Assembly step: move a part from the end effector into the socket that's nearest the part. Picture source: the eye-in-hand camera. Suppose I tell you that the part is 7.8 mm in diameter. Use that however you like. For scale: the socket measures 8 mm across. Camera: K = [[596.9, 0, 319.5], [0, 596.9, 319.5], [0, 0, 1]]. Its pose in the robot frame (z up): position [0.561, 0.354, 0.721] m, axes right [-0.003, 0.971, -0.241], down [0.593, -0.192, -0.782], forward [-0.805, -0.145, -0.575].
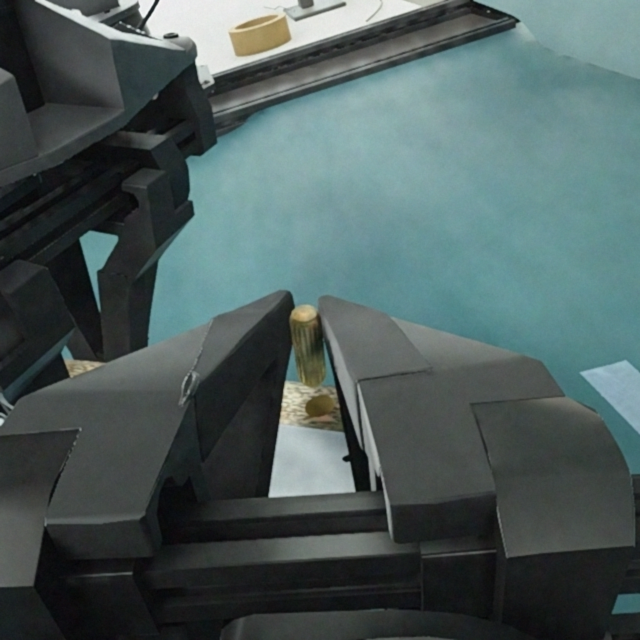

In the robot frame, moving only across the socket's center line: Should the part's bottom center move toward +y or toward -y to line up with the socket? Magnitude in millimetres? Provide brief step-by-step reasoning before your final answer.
Move to the right ≈ -0.6 mm, along [-0.23, 0.97, 0.00]
Move further from the camera ≈ -6.5 mm, along [-0.97, -0.23, 0.00]
y: -0.6 × 0.97 + -6.5 × -0.23 = 0.9 mm
=> +y, 0.9 mm
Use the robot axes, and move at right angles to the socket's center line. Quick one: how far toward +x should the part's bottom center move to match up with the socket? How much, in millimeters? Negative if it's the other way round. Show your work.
Move to the right ≈ -0.6 mm, along [-0.23, 0.97, 0.00]
Move further from the camera ≈ -6.5 mm, along [-0.97, -0.23, 0.00]
x: -0.6 × -0.23 + -6.5 × -0.97 = 6.4 mm
=> 6.4
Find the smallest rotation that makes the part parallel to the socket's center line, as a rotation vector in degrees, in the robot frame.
[10, -7, 0]
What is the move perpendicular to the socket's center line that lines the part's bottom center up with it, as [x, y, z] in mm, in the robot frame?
[6.5, 0.9, 0.0]
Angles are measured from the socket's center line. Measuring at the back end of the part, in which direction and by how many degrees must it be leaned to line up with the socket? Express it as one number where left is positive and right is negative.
+8°
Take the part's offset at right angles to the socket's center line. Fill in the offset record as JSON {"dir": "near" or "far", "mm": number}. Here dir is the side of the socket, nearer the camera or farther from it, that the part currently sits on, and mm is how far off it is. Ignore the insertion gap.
{"dir": "far", "mm": 6.5}
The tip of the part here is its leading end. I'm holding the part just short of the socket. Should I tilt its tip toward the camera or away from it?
Toward the camera.
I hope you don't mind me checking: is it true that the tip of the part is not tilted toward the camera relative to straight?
Yes
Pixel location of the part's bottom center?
(312, 379)
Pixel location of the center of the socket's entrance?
(319, 406)
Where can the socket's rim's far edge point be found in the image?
(316, 396)
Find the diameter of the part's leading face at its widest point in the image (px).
27 px
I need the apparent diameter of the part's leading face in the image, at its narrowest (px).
20 px
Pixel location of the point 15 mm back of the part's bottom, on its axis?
(307, 340)
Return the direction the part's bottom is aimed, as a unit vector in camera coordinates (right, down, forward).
[0.08, 0.72, 0.68]
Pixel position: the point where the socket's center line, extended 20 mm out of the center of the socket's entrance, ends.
(299, 349)
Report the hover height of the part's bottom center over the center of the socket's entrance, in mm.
3.9 mm
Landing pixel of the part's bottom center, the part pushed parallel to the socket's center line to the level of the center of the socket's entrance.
(316, 389)
